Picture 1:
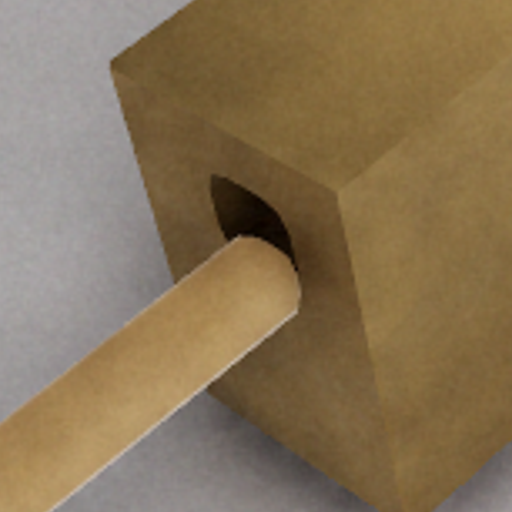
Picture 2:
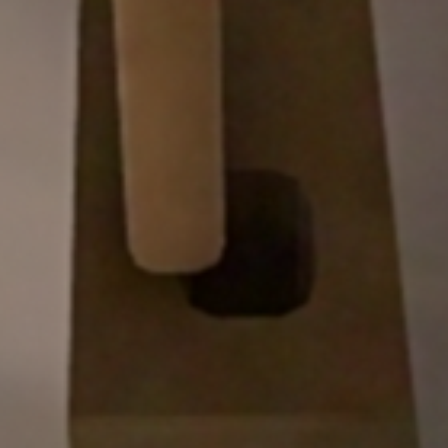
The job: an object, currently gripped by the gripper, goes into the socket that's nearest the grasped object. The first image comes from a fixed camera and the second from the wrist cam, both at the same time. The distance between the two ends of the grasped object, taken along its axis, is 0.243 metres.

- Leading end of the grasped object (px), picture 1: x=275, y=267
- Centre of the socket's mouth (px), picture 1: x=253, y=230
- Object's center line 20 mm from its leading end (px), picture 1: x=100, y=407
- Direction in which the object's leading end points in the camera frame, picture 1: [0.74, -0.58, 0.34]
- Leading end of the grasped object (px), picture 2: x=176, y=227
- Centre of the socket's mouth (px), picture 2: x=245, y=241
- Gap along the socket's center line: 2.2 mm
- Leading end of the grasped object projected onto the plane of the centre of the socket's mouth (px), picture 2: x=176, y=243
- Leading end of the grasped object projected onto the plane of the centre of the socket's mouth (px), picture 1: x=293, y=253
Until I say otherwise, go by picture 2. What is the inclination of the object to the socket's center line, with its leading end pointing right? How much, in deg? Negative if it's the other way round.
0.1
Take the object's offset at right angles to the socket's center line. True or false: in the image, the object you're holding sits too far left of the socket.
True
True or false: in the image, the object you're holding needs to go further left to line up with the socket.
False
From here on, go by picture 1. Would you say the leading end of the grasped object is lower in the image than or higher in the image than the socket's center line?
Lower
